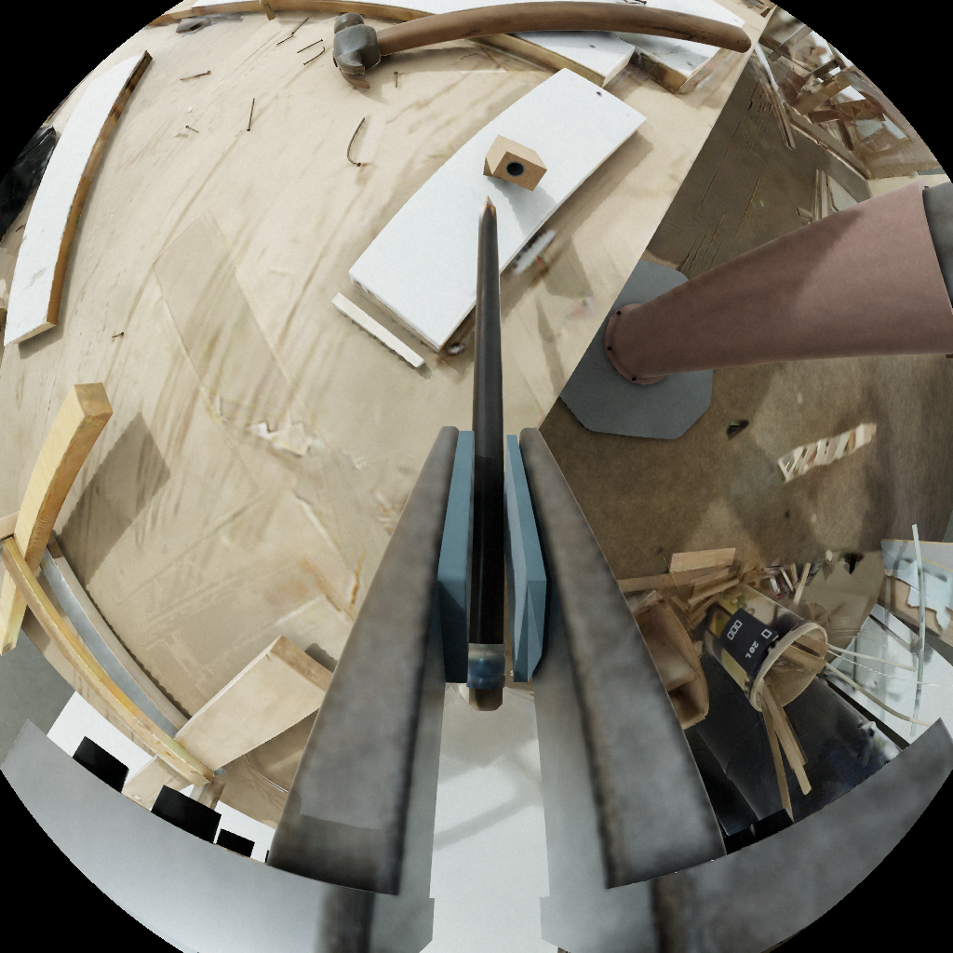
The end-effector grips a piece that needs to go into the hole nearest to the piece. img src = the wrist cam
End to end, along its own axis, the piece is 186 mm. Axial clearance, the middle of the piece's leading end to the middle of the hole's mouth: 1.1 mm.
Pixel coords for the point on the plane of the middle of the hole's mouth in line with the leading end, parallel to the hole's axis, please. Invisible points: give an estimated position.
[487, 195]
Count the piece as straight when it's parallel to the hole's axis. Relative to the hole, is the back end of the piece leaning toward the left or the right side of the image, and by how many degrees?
Toward the left side, 6 degrees
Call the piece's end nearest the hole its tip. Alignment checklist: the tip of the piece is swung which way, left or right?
right
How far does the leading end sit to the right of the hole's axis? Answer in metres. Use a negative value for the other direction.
-0.015
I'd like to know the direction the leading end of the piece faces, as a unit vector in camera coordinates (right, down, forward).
[0.02, -0.92, 0.39]
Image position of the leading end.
[487, 196]
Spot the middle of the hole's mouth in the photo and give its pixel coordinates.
[515, 169]
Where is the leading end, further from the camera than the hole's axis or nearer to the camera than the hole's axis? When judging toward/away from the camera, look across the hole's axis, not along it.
further
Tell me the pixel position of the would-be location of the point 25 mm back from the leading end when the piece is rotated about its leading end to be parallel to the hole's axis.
[494, 221]
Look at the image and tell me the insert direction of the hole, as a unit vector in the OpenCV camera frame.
[-0.08, -0.92, 0.39]
